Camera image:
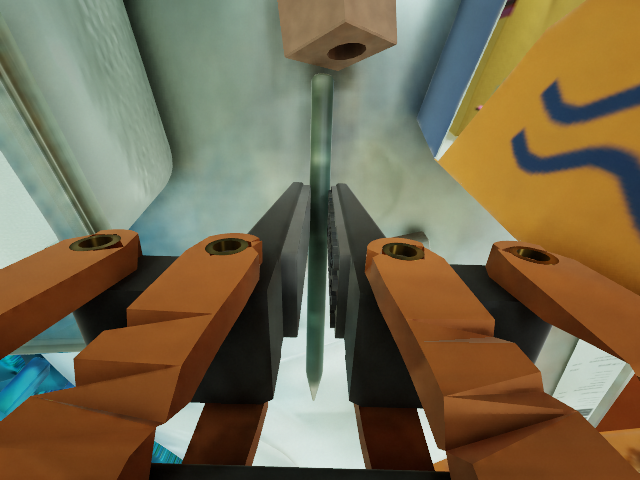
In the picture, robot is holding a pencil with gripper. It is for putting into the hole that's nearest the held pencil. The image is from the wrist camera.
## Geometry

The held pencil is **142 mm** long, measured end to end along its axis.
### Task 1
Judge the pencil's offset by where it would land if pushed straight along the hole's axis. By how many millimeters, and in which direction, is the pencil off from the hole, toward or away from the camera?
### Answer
8 mm away from the camera
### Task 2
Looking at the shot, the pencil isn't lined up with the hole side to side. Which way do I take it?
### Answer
Right
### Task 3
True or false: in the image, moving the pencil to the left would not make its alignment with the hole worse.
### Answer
False
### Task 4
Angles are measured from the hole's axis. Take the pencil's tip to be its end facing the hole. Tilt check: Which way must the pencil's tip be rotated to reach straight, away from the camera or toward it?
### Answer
The tip must be rotated 2° toward the camera.
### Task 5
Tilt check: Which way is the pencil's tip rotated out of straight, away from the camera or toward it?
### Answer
The tip is rotated 2° away from the camera.
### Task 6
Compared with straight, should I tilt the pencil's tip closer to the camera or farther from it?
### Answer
Closer to the camera.
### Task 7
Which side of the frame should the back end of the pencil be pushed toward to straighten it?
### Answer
Right
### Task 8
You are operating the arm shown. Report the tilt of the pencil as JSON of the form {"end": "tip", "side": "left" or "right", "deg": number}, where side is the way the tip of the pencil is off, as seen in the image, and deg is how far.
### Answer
{"end": "tip", "side": "right", "deg": 8}
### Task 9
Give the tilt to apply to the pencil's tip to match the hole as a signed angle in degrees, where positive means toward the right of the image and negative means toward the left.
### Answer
-8°
